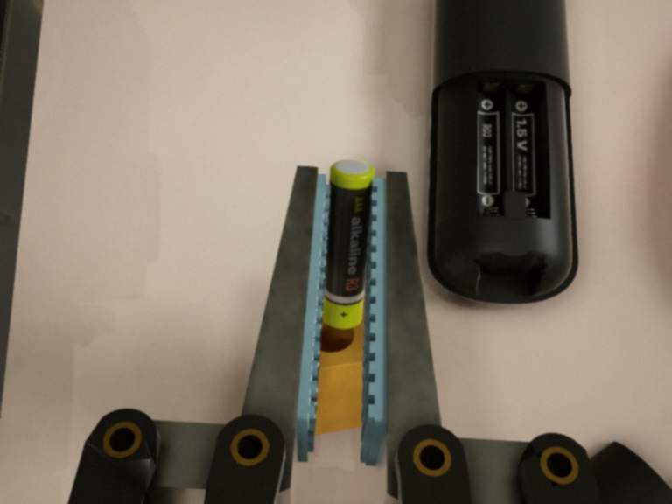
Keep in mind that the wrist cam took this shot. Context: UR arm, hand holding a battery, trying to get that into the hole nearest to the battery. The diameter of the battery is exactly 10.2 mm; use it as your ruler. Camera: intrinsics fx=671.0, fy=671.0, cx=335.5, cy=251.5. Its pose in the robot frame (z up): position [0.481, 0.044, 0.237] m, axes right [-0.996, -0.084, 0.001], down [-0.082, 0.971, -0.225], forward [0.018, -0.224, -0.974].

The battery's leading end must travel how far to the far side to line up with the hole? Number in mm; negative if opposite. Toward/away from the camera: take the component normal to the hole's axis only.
0
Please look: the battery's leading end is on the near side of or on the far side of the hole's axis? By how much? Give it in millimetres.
0 mm
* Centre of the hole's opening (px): (329, 333)
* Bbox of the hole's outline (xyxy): [304, 315, 354, 352]
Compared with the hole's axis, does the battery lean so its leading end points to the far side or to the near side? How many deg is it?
10 degrees to the near side
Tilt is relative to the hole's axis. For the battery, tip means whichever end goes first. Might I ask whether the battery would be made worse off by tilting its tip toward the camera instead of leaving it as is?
Yes
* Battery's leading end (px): (341, 321)
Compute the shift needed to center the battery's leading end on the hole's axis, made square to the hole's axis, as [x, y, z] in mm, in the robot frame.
[3.0, 0.2, 0.1]
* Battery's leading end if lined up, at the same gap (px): (330, 321)
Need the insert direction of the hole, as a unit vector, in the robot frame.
[0.00, 0.59, -0.81]
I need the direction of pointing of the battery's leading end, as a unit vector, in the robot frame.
[-0.01, 0.72, -0.70]
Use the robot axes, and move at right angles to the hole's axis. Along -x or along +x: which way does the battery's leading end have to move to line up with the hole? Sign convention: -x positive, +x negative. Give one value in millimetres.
-3
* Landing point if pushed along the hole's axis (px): (340, 333)
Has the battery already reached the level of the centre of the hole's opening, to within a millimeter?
No
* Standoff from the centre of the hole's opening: 5 mm
